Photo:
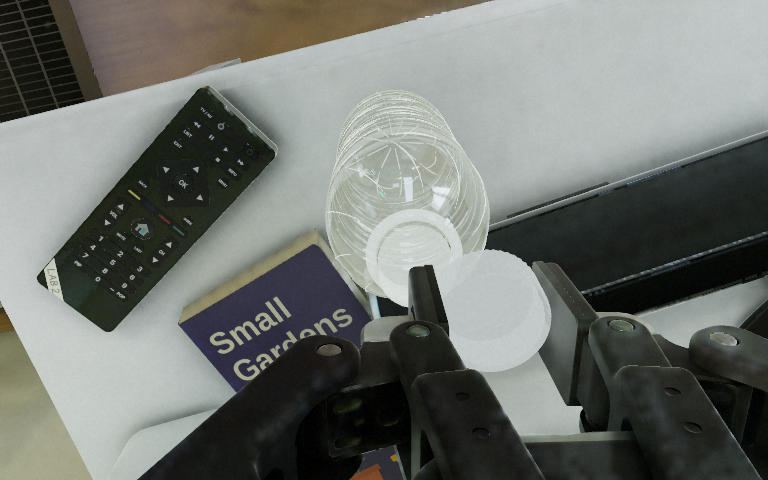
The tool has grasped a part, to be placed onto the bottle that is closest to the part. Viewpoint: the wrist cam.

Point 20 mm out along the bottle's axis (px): (422, 303)
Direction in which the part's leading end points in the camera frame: [-0.02, -0.38, 0.92]
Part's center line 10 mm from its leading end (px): (491, 318)
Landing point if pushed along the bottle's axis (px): (469, 259)
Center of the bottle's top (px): (417, 273)
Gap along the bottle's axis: 27 mm
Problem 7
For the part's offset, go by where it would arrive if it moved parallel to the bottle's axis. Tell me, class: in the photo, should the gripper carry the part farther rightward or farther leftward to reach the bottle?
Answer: It should carry it farther leftward.
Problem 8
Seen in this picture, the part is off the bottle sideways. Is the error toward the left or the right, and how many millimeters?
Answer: Toward the right, 17 mm
